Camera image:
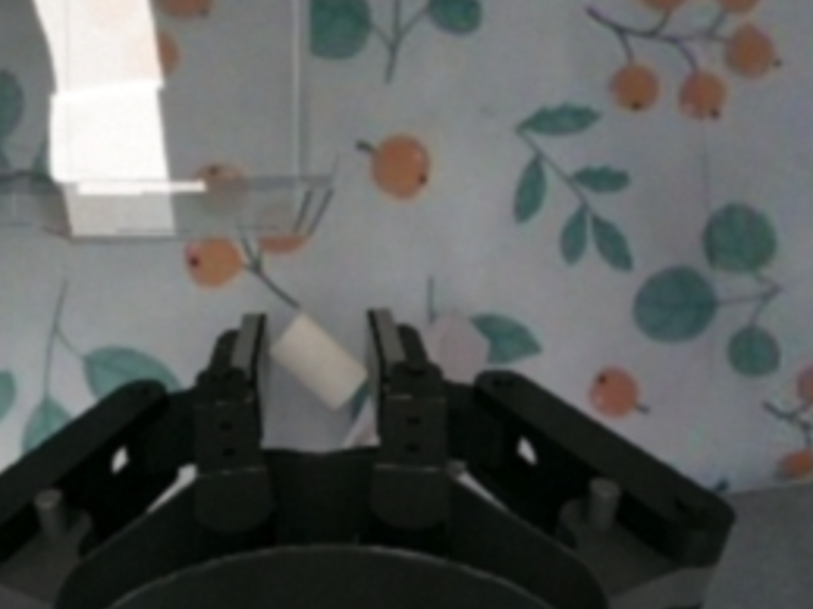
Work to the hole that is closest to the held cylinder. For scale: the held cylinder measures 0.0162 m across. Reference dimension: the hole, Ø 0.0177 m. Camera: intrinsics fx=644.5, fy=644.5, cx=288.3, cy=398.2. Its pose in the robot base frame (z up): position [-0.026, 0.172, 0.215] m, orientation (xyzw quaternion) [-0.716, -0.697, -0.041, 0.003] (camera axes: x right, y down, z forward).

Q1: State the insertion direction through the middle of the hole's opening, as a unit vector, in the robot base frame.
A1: [0.72, 0.69, 0.00]
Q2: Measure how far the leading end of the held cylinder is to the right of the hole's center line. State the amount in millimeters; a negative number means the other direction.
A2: 4.0
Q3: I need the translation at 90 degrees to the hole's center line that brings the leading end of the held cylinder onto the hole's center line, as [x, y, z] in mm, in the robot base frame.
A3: [3.0, -3.2, 5.4]
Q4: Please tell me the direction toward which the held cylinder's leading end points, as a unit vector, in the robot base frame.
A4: [0.68, 0.73, -0.02]
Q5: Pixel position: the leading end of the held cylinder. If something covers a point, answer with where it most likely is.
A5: (351, 390)
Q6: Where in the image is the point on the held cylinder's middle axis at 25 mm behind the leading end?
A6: (289, 336)
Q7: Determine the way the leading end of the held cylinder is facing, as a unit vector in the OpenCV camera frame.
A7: [0.75, 0.66, 0.10]
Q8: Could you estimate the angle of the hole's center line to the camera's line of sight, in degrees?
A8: 78 degrees
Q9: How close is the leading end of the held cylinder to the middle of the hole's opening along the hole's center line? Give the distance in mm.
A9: 11.6 mm
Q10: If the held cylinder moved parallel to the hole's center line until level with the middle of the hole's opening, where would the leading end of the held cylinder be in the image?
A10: (377, 417)
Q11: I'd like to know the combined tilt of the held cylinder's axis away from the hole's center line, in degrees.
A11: 4 degrees
